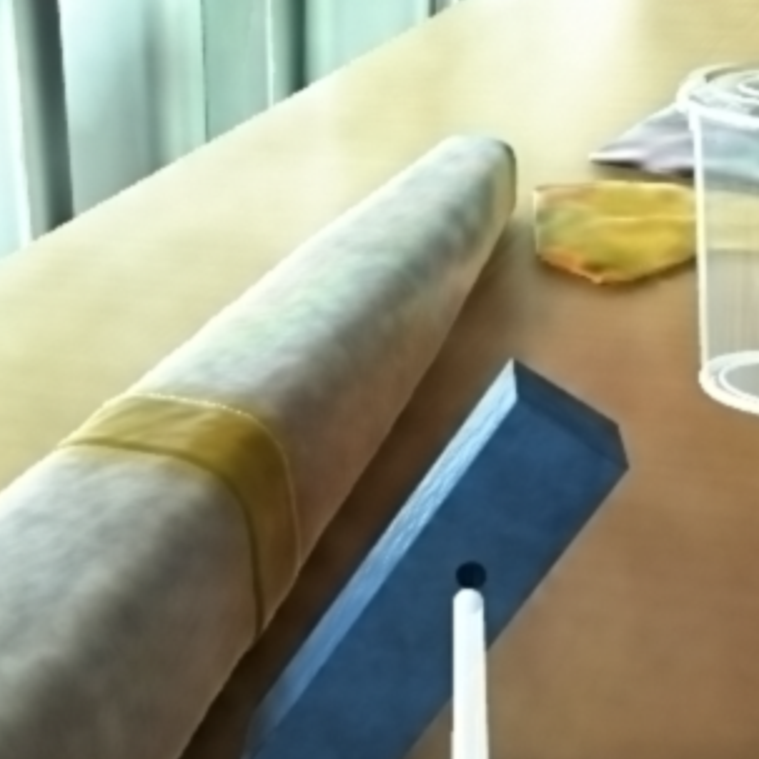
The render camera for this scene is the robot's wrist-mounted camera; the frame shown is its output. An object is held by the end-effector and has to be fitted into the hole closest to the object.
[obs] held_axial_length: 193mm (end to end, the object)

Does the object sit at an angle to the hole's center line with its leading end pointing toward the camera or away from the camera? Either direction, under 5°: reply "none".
none
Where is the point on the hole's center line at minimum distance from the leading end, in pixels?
(472, 611)
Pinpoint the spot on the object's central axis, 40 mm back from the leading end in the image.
(469, 717)
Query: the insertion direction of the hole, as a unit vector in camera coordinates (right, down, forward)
[0.03, -0.30, 0.95]
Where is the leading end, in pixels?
(468, 601)
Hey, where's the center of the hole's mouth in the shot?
(471, 575)
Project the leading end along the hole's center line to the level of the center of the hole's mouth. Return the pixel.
(467, 565)
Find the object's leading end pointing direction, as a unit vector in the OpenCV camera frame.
[0.03, -0.29, 0.96]
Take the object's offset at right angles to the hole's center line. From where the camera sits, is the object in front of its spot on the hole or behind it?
in front
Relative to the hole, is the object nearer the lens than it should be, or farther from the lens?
Nearer
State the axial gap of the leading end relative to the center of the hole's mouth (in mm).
15 mm
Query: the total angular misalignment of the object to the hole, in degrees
1°
